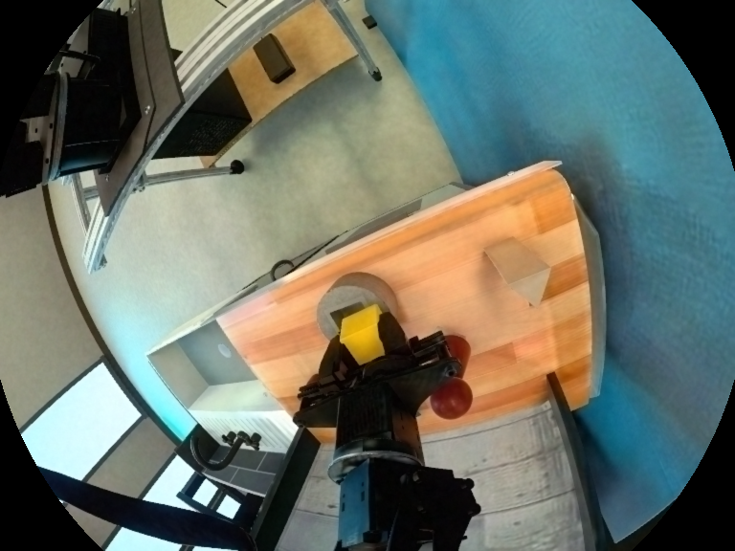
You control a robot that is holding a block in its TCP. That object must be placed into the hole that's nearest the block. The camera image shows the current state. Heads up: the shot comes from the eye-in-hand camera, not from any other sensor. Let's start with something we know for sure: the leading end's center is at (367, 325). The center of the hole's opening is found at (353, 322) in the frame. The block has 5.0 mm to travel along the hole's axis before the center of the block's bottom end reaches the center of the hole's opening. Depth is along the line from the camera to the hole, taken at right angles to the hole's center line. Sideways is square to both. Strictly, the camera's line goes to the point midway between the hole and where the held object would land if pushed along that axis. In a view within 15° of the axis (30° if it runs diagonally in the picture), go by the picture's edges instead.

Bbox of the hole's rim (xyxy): [329, 301, 378, 341]
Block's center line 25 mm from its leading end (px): (368, 344)
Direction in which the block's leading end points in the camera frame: [-0.01, -0.36, 0.93]
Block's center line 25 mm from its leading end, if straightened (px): (360, 344)
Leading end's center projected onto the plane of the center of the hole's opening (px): (369, 322)
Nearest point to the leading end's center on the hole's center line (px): (351, 326)

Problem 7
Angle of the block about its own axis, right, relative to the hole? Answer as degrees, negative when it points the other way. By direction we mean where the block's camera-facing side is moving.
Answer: 0

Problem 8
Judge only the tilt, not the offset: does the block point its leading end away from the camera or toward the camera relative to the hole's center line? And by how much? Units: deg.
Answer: Away, 6°

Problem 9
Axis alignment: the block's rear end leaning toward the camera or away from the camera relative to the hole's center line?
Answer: Toward

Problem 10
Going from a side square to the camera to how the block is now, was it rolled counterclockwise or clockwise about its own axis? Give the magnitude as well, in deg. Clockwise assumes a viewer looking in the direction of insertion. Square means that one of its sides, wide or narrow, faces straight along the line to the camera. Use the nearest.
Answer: Counterclockwise, 26°

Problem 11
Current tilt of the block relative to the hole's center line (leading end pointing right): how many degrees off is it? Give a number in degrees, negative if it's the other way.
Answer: -12

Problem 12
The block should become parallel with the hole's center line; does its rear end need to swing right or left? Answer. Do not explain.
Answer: Left

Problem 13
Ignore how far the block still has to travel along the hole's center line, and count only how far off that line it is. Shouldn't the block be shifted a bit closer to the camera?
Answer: No
